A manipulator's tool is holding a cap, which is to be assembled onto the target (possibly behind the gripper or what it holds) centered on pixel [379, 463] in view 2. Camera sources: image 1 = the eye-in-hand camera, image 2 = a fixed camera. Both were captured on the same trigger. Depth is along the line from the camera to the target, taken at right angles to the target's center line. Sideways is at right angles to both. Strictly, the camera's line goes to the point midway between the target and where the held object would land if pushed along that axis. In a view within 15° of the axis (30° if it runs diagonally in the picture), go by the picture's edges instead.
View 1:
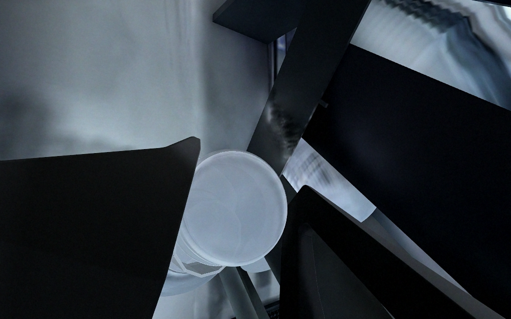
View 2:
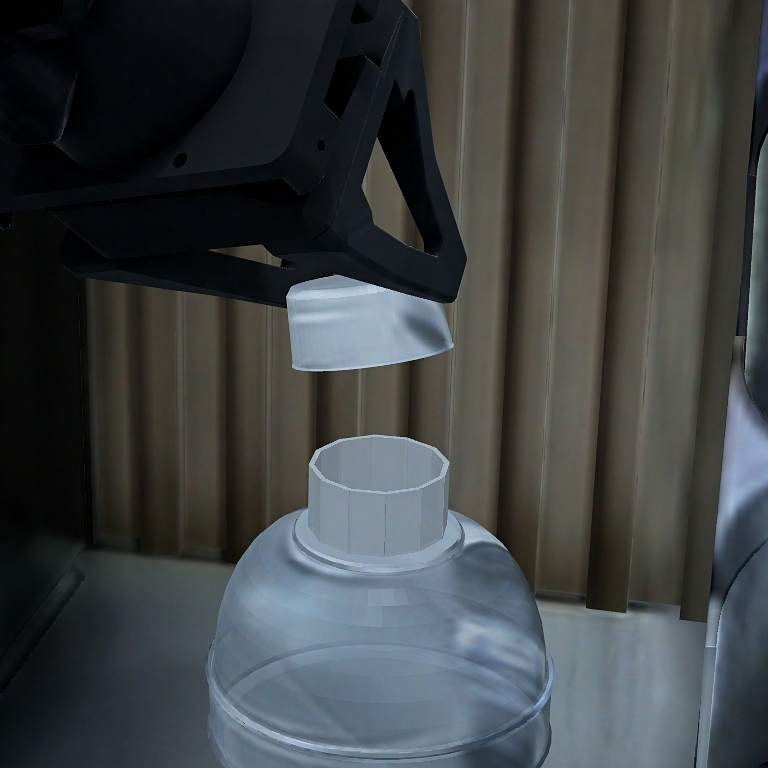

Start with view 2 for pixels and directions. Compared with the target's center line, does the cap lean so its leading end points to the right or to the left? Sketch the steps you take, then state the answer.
Leading end at (372, 355)
10 mm back along its center line: (367, 317)
If it were straight, that would be at (373, 319)
The difference has a component of 5.9 px to the left
At about 3.83 px/mm, that's 5.9 / 3.83 = 1.5 mm
Its back end leans asin(1.5 / 10) = 9° that way, so its leading end points to the right
=> right
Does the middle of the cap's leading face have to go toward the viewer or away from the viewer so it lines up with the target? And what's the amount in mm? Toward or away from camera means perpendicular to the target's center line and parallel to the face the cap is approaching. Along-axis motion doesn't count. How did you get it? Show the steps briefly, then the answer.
View 2: leading end at (372, 355), target at (379, 463)
View 1: leading end at (223, 209), target at (209, 237)
Let g be the gap along the axis, d the offset away from view 2's camera, and s the offset to the right in view 2
s ≈ -2.3 mm
In view 2 it looks 28.2 mm out along the axis: 0.91 g + 0.42 d = 28.2
In view 1 it looks 0.1 mm out along the axis: 0.49 g - 0.56 d + 0.67 s = 0.1
Solving: g = 23.0 mm, d = 17.2 mm
=> toward, 17.2 mm
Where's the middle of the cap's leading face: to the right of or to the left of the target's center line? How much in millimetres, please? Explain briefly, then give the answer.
Leading end at (372, 355), target at (379, 463)
Gap along the axis ≈ 23.0 mm
Pushed straight on, it lands at (371, 435)
Its miss has a component of 8.8 px to the left
Scale that way ≈ 3.81 px/mm
Offset = 8.8 / 3.81 = 2.3 mm
=> left, 2.3 mm
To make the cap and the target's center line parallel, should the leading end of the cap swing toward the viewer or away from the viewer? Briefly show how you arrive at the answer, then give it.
Leading end at (372, 355)
10 mm back along its center line: (367, 317)
If it were straight, that would be at (373, 319)
The difference has a component of 3.2 px away from the viewer
At about 1.36 px/mm, that's 3.2 / 1.36 = 2.4 mm
Its back end leans asin(2.4 / 10) = 14° that way, so its leading end points toward the viewer
=> away
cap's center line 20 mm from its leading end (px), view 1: (240, 205)
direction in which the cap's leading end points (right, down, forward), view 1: [-0.40, 0.24, 0.89]
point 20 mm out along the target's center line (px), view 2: (381, 391)
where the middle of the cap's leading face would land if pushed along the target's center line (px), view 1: (199, 203)
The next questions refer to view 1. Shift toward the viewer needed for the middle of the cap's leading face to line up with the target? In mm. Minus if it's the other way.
-11.7
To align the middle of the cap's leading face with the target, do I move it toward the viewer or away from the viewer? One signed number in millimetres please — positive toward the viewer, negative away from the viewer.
-11.7
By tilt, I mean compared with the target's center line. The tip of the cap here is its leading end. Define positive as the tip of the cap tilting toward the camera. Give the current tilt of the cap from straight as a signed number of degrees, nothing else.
-15
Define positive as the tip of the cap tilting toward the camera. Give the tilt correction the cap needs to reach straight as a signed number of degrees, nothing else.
15
